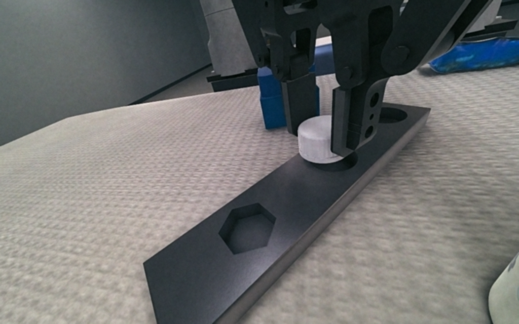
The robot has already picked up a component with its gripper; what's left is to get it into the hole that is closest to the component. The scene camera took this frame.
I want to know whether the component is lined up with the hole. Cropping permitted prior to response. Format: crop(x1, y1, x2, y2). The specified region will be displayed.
crop(280, 100, 400, 220)
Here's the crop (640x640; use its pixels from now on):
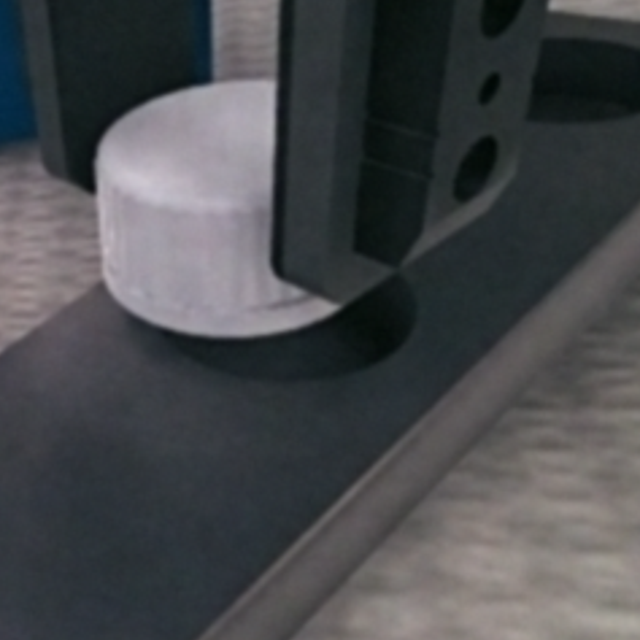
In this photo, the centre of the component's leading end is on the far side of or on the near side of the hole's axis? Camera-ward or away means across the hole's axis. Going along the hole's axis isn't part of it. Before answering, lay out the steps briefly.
Leading end at (231, 261), hole at (280, 302)
Gap along the axis ≈ 9.5 mm
Pushed straight in, it lands at (231, 320)
Its miss has a component of 18.9 px to the near side
Scale that way ≈ 4.49 px/mm
Offset = 18.9 / 4.49 = 4.2 mm
Answer: Near side
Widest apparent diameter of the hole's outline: 263 px
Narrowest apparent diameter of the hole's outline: 146 px
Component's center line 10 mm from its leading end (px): (230, 193)
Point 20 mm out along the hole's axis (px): (284, 171)
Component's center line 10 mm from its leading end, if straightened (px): (231, 193)
